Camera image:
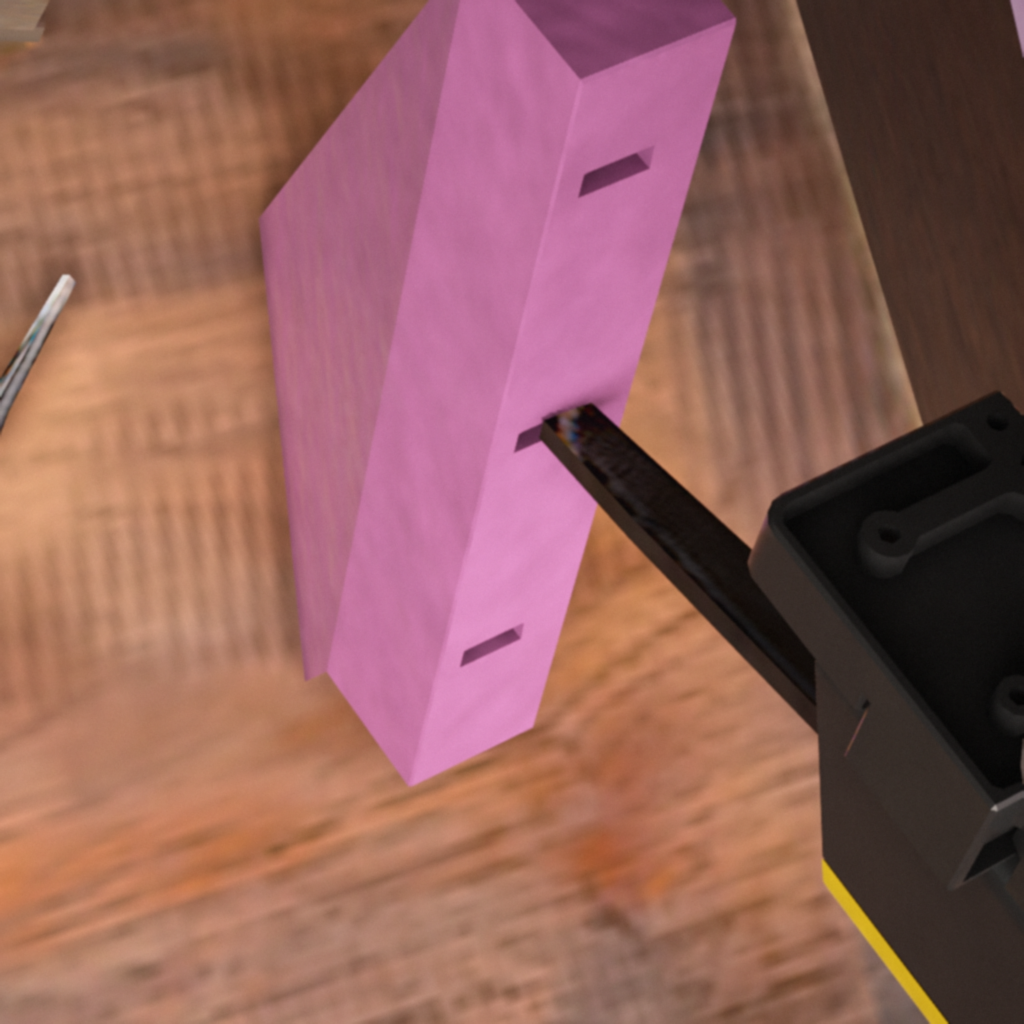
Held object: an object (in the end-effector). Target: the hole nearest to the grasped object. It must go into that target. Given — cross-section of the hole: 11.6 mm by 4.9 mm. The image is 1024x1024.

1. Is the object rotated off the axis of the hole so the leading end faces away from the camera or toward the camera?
Away
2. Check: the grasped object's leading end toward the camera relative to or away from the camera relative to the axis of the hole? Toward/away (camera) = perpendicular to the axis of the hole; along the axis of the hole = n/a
Toward
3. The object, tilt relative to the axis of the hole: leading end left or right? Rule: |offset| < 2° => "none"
Left
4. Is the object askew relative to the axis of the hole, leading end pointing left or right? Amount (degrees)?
Left, 6°
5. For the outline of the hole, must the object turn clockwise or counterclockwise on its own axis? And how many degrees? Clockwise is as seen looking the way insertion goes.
Counterclockwise, 8°
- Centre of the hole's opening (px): (549, 428)
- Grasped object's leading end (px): (565, 420)
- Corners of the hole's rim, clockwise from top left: (518, 433), (585, 403), (579, 424), (513, 453)
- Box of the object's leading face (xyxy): [538, 401, 592, 438]
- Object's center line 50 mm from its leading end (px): (788, 645)
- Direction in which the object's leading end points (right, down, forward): [-0.60, -0.62, 0.51]
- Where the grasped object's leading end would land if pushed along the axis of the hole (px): (562, 416)
